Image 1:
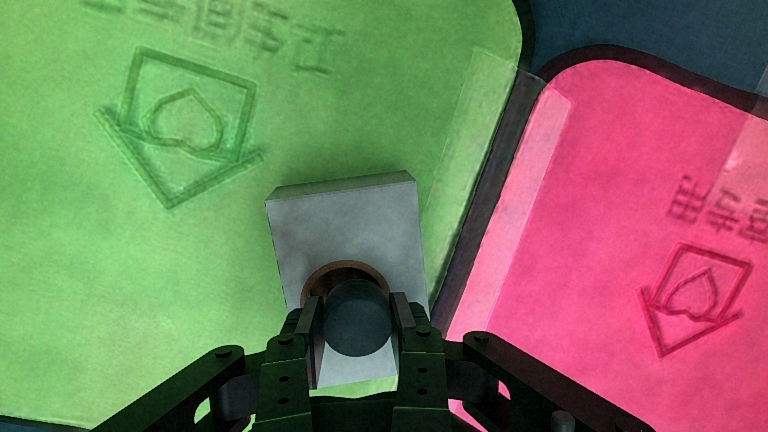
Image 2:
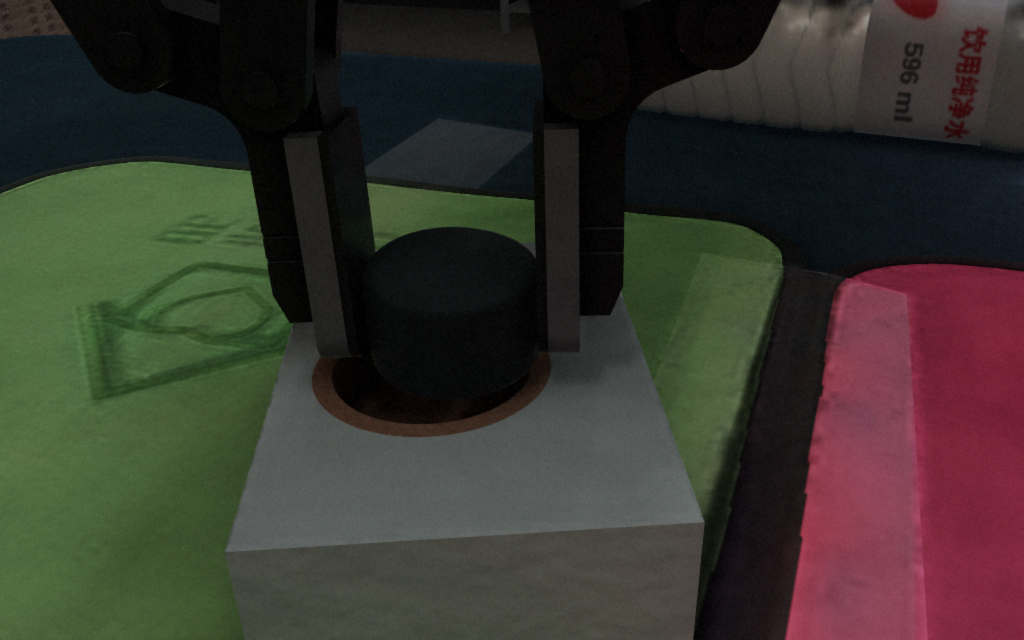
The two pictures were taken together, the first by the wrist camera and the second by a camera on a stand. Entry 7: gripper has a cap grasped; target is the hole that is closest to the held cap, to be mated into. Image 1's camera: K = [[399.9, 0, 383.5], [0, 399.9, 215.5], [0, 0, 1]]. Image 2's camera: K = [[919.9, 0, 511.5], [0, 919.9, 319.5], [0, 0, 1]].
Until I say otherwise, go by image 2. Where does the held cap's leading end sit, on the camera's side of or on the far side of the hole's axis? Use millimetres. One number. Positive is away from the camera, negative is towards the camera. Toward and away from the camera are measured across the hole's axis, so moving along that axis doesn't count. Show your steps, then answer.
Image 2: leading end at [457, 350], hole at [432, 366]
Image 1: leading end at [356, 306], hole at [346, 302]
Let g be the gap along the axis, d the offset away from image 2's camera, and s the offset to the right in image 2
s ≈ 4.6 mm
In image 2 it looks 2.3 mm out along the axis: 0.85 g + 0.52 d - 0.01 s = 2.3
In image 1 it looks 1.9 mm out along the axis: 0.46 g - 0.87 d - 0.16 s = 1.9
Solving: g = 3.5 mm, d = -1.2 mm
Answer: -1.2
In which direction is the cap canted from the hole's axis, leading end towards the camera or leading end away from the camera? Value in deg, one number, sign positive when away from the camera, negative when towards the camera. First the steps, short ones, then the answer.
If it were straight, the cap would be seen about 59° from end-on
It's seen about 55° from end-on
Its tail end leans 59 - 55 = 4° towards the camera, so its leading end points away from the camera
Answer: 4
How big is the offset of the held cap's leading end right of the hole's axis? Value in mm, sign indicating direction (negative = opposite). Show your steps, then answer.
Leading end at [457, 350], hole at [432, 366]
Gap along the axis ≈ 3.5 mm
Pushed straight in, it lands at [458, 368]
Its miss has a component of 25.8 px right
Scale that way ≈ 5.66 px/mm
Offset = 25.8 / 5.66 = 4.6 mm
Answer: 4.6
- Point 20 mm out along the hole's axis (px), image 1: [346, 325]
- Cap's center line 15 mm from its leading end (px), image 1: [357, 326]
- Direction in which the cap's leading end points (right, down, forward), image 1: [-0.09, -0.34, 0.94]
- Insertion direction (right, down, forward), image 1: [-0.09, -0.26, 0.96]
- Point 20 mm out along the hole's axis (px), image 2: [424, 264]
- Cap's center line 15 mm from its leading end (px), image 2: [451, 277]
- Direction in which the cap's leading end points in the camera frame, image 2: [0.03, 0.83, 0.55]
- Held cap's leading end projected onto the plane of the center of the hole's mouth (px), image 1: [356, 302]
